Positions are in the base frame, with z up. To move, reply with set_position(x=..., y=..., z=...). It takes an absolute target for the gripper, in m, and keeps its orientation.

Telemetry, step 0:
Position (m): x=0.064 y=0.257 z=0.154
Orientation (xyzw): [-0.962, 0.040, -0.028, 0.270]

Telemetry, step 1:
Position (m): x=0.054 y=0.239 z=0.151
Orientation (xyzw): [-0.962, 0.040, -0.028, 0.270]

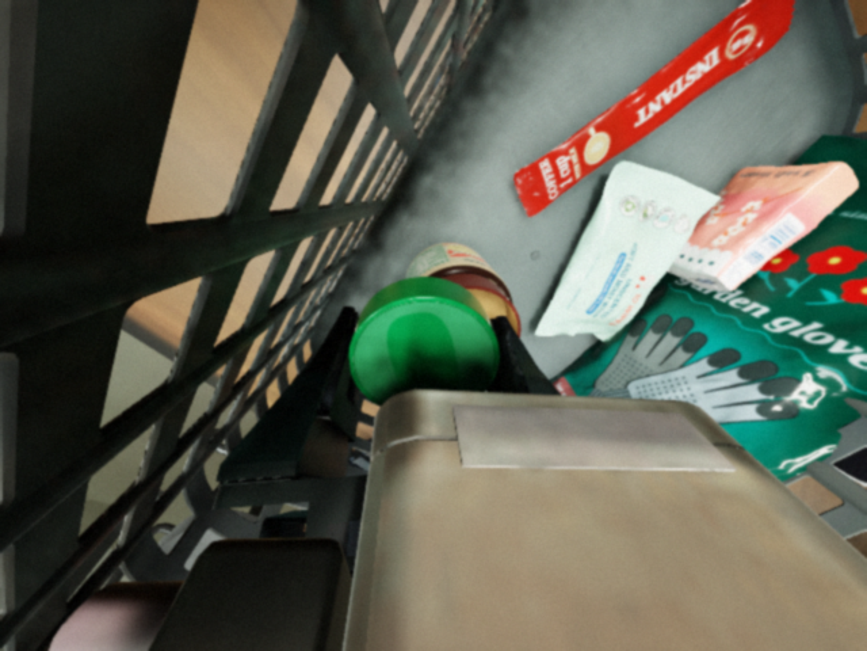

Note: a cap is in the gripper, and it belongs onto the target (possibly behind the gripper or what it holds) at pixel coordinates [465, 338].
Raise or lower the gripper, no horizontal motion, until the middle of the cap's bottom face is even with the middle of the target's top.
set_position(x=0.054, y=0.239, z=0.148)

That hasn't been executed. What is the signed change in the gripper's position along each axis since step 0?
x=-0.010 y=-0.018 z=-0.003
